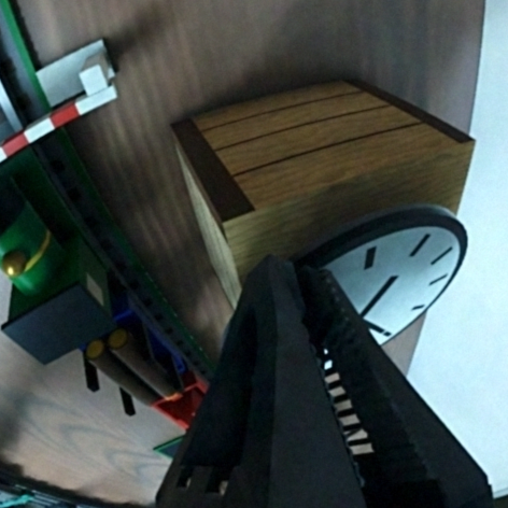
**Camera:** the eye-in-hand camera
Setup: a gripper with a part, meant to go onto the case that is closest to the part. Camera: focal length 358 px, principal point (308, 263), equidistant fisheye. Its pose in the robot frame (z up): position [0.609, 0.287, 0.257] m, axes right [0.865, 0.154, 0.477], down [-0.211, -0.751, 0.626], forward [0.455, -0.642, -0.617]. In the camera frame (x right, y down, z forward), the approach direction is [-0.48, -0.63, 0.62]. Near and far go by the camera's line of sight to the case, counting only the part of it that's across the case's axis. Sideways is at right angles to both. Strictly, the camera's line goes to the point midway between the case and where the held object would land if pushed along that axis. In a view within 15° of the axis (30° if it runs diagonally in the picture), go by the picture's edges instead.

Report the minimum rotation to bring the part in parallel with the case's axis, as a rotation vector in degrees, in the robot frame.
[-8, 1, 0]
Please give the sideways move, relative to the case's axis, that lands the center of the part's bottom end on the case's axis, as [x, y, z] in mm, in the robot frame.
[28.5, -7.2, 0.0]
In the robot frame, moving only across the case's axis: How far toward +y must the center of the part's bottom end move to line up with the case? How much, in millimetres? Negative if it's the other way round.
-7.2
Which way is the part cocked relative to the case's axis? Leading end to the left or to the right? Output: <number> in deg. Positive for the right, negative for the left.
6
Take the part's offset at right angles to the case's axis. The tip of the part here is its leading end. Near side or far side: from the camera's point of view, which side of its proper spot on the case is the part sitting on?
Near side
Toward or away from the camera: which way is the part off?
Toward the camera
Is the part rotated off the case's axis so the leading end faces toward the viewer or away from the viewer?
Toward
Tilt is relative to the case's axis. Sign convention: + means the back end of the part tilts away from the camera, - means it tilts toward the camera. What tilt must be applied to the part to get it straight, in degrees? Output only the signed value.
-5
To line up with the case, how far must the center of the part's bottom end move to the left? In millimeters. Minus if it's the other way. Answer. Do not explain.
-17.3
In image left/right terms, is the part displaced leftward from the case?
Yes
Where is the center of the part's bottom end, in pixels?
(351, 308)
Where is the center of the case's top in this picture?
(366, 275)
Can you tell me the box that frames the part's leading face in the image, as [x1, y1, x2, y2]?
[220, 203, 459, 378]
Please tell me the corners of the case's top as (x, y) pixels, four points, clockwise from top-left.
(222, 222), (477, 139), (430, 299), (269, 384)
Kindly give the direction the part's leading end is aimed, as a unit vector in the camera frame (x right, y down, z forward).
[-0.44, -0.73, 0.53]
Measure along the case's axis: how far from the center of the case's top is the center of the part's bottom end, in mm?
23.2 mm
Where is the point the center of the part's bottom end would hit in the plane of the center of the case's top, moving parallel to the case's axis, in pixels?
(327, 278)
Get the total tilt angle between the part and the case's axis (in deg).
8°
